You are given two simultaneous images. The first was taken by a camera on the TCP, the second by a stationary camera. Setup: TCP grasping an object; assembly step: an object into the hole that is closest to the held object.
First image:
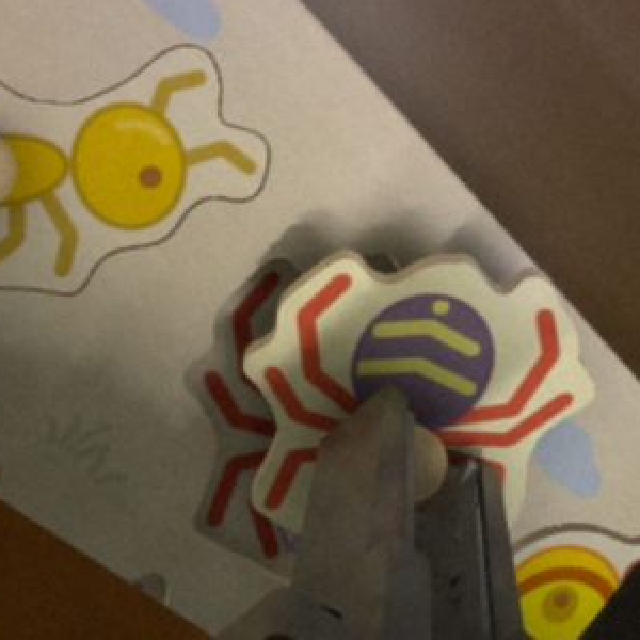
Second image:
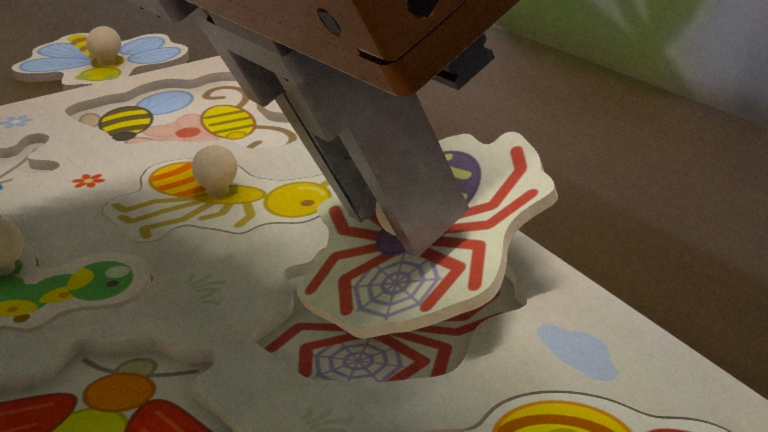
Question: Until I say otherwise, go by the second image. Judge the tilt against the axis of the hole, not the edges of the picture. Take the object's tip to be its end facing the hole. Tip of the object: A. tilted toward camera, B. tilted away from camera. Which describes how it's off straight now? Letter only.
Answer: B

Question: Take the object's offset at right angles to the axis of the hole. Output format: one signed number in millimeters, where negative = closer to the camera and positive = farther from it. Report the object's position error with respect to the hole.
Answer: 5.0

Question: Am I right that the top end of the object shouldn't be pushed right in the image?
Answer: No

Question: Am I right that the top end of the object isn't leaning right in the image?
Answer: Yes

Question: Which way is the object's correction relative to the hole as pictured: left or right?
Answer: Left

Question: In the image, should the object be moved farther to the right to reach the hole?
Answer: No

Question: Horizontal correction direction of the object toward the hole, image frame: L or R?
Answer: L
